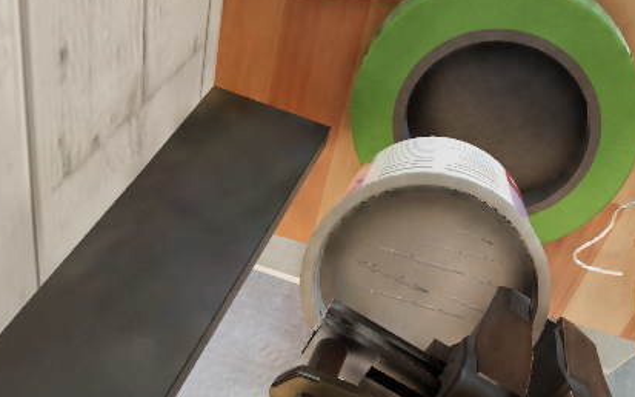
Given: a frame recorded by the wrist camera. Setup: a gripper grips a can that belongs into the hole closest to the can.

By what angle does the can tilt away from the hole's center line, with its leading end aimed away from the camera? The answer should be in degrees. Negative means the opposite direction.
17

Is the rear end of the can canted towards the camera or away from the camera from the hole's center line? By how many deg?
Towards, 17°

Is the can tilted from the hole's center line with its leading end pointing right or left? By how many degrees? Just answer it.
Left, 2°

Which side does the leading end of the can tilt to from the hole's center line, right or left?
Left

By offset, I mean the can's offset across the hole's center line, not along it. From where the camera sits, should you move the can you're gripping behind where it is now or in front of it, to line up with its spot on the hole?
In front
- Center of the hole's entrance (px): (496, 133)
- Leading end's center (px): (433, 230)
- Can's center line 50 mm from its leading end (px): (426, 289)
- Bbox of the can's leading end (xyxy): [339, 136, 527, 316]
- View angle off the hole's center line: 26°
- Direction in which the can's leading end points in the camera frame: [-0.01, -0.37, 0.93]
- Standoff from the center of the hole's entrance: 33.7 mm
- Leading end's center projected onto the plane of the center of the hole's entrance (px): (441, 179)
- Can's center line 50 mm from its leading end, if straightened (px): (418, 334)
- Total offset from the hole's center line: 27.5 mm
